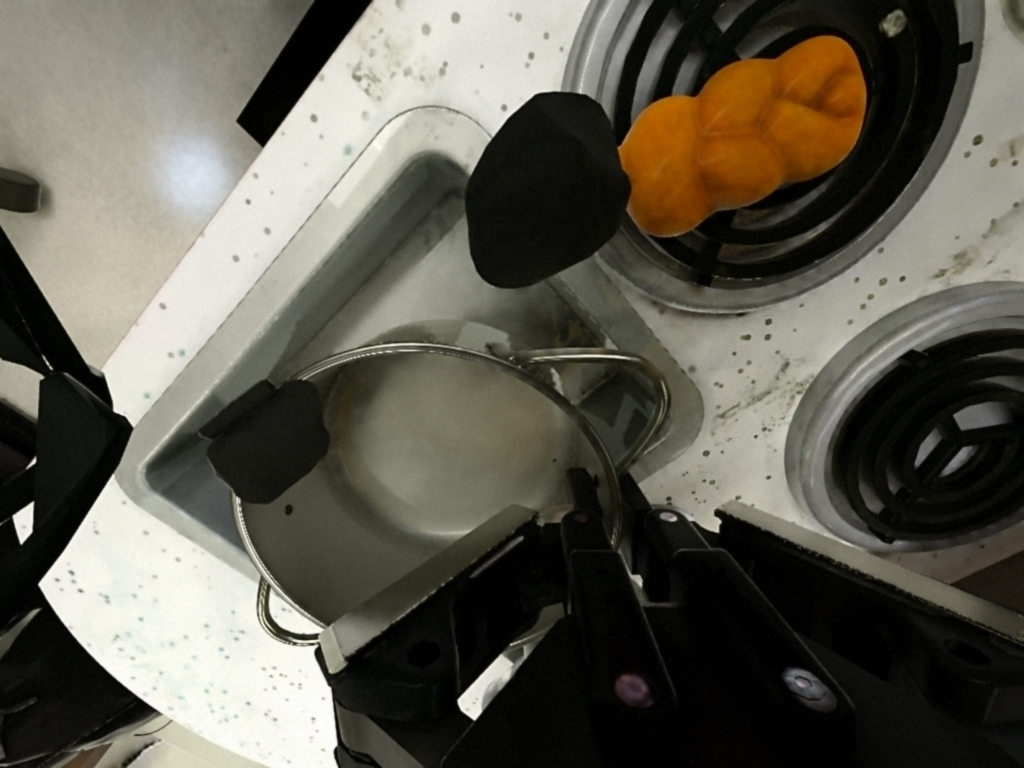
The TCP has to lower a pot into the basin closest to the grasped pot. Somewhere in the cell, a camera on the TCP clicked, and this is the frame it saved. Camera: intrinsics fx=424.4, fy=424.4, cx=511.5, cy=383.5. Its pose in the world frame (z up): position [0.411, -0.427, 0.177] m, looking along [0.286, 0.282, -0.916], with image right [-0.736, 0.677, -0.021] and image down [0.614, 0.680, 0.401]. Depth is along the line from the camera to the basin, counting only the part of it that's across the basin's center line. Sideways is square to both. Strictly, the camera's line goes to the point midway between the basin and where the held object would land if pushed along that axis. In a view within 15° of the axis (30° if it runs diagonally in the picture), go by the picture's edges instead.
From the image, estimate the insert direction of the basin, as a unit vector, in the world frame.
[0.00, 0.00, -1.00]
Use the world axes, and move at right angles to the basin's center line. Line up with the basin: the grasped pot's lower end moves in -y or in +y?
-y
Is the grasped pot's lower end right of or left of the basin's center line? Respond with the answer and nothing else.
right
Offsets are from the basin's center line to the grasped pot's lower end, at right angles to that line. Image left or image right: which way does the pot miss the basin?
Image right
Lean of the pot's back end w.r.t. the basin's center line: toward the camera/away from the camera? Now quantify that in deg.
toward, 1 deg
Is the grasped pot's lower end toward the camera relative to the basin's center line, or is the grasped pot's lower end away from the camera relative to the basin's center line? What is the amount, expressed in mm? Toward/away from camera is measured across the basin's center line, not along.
toward, 21.7 mm
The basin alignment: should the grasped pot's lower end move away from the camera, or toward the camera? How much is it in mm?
away, 21.7 mm
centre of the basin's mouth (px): (395, 453)
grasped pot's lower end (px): (453, 437)
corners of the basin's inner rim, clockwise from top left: (435, 131), (686, 424), (371, 640), (130, 480)
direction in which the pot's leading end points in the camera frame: [0.01, -0.38, 0.92]
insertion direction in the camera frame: [0.02, -0.40, 0.92]
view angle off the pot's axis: 31 deg
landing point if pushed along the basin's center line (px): (454, 434)
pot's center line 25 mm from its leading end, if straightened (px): (444, 469)
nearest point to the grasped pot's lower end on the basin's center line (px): (393, 457)
